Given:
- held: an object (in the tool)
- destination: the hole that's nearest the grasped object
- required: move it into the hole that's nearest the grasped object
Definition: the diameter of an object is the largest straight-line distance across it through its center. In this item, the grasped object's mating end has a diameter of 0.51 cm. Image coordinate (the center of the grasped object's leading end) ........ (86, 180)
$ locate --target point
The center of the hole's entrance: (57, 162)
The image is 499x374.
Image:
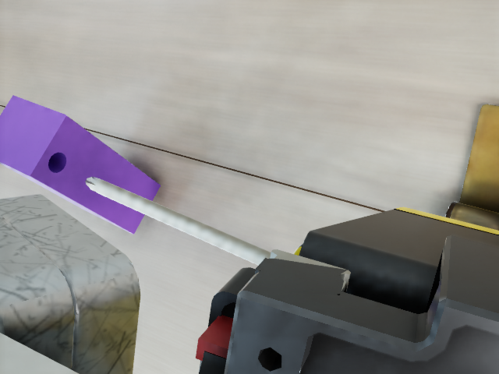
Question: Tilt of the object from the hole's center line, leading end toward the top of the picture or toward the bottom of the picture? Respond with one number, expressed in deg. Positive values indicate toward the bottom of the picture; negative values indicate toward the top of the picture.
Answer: 0
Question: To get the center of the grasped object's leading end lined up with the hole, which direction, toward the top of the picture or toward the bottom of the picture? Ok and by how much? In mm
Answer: up, 1.7 mm
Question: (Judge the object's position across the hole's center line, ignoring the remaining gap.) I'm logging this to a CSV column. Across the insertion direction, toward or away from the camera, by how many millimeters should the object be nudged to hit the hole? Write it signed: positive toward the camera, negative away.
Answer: 2.0
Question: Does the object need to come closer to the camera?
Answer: Yes.
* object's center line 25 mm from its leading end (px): (133, 201)
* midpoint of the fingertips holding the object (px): (443, 323)
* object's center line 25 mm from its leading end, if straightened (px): (133, 201)
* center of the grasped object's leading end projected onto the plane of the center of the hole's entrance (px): (59, 168)
